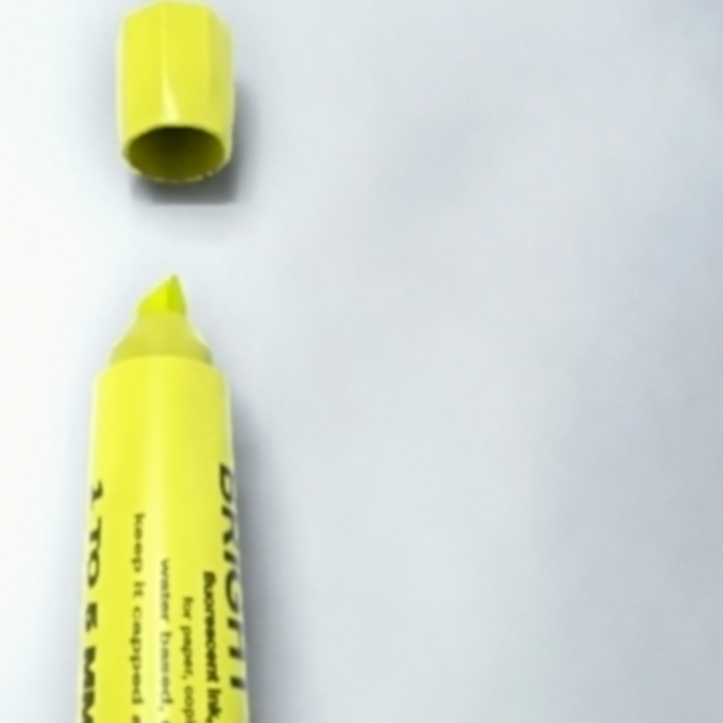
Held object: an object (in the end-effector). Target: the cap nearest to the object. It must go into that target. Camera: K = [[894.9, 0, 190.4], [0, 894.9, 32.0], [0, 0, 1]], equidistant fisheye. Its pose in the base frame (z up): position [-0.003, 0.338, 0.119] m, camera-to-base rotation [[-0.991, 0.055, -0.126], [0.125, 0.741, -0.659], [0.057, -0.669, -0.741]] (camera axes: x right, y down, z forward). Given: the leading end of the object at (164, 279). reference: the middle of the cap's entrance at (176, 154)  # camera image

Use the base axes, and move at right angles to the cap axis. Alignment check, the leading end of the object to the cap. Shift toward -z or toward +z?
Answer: -z
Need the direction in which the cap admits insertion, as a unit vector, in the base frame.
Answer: [-0.10, -1.00, 0.00]
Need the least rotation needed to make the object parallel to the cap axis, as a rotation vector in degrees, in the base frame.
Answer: [-9, 1, 1]
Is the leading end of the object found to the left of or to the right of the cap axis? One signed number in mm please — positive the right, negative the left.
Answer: -1.9
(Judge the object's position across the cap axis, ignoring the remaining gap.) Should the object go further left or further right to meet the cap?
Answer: right
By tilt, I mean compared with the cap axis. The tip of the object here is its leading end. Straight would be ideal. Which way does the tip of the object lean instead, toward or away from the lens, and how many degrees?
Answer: Away from the lens, 8.9°
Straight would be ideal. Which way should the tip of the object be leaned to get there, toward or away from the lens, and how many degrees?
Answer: Toward the lens, 8.9°
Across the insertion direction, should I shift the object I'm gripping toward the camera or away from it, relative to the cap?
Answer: I should shift it away from the camera.
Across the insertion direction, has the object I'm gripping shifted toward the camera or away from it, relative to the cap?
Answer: It has shifted toward the camera.
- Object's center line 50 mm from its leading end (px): (166, 666)
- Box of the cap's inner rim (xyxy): [126, 125, 225, 180]
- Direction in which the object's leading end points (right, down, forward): [-0.02, -0.63, 0.78]
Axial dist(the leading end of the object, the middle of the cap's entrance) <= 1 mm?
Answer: No
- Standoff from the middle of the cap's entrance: 22.9 mm
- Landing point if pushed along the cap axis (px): (162, 136)
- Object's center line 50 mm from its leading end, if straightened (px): (171, 673)
